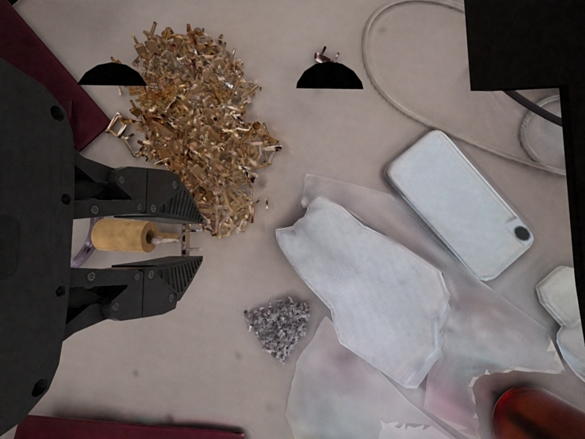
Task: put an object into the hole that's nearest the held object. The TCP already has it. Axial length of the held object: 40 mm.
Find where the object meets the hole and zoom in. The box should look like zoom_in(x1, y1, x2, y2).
zoom_in(120, 200, 220, 300)
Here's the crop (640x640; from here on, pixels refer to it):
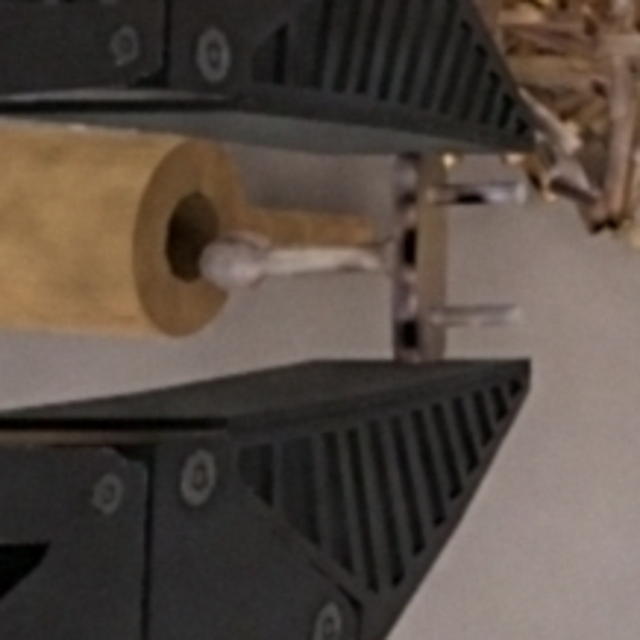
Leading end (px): (210, 262)
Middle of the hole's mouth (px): (192, 237)
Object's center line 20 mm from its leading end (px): (365, 257)
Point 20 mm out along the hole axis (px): (352, 246)
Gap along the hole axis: 2.3 mm
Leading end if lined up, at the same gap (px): (211, 238)
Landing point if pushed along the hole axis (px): (191, 261)
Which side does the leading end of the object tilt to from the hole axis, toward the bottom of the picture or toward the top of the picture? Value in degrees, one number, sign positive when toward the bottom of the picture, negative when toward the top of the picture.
5
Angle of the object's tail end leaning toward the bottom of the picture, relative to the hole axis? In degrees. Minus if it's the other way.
-5
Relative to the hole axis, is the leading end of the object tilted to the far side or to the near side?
Far side
